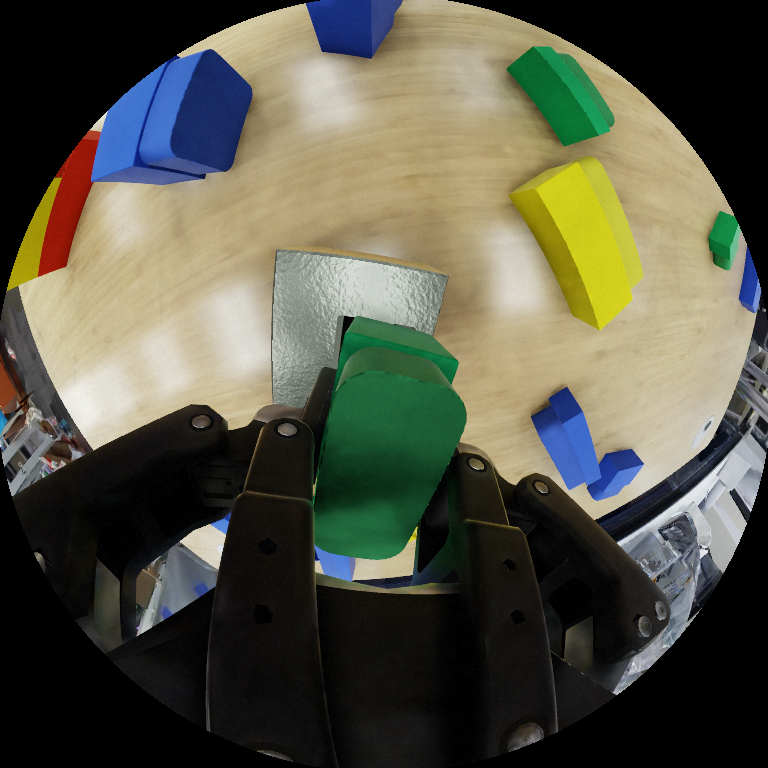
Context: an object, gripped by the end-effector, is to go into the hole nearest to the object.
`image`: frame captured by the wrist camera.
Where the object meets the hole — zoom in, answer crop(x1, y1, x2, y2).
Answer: crop(130, 220, 540, 630)
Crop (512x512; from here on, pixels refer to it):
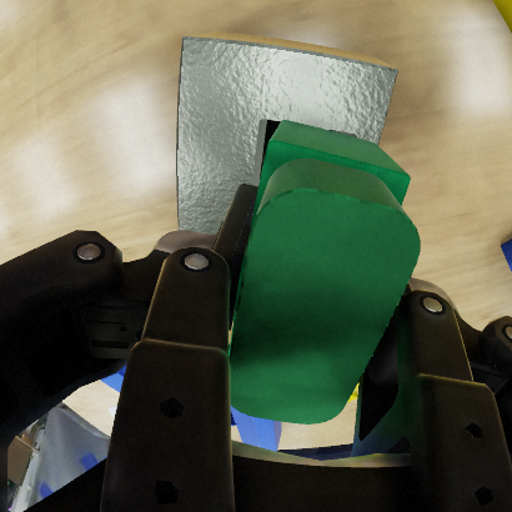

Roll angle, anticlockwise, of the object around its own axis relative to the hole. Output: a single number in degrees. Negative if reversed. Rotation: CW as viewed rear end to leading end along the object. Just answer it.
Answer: -4

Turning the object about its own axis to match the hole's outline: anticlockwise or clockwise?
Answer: Anticlockwise

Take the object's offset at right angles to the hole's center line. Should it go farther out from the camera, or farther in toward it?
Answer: Farther out from the camera, 1.7 mm.

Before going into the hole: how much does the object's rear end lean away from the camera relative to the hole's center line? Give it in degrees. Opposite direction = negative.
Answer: -9

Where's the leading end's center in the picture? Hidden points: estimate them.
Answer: (306, 220)

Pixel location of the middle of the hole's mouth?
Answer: (294, 209)

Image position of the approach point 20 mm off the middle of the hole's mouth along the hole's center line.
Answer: (292, 242)

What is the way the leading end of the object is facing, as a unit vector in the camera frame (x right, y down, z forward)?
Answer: [-0.03, -0.36, 0.93]

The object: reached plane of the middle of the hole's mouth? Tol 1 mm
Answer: No

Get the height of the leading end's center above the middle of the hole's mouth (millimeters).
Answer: 9.6 mm

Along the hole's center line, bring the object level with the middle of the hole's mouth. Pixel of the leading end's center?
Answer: (306, 206)
